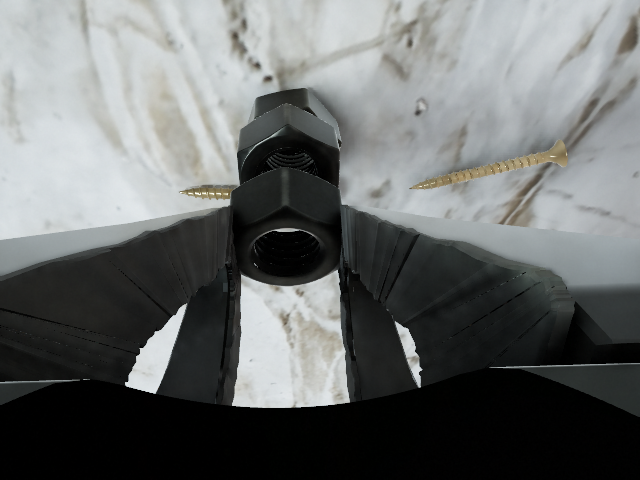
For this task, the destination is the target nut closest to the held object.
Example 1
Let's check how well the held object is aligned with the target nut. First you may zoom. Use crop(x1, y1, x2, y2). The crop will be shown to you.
crop(200, 90, 390, 280)
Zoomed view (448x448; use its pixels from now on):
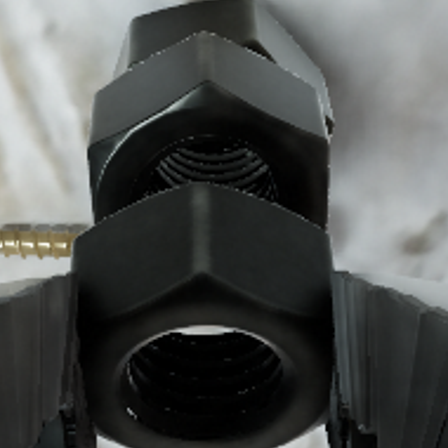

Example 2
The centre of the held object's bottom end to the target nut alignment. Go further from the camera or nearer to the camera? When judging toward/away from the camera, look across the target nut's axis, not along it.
Nearer

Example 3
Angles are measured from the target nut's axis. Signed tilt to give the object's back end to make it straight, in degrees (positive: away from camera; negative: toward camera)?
-10°
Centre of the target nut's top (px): (211, 211)
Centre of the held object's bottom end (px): (204, 278)
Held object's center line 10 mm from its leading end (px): (205, 368)
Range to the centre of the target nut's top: 10.4 cm

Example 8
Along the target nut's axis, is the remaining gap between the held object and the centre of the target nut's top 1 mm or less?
No
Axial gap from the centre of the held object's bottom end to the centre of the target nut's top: 6.3 mm
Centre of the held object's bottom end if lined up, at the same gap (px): (213, 252)
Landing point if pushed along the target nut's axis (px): (202, 237)
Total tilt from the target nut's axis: 10°
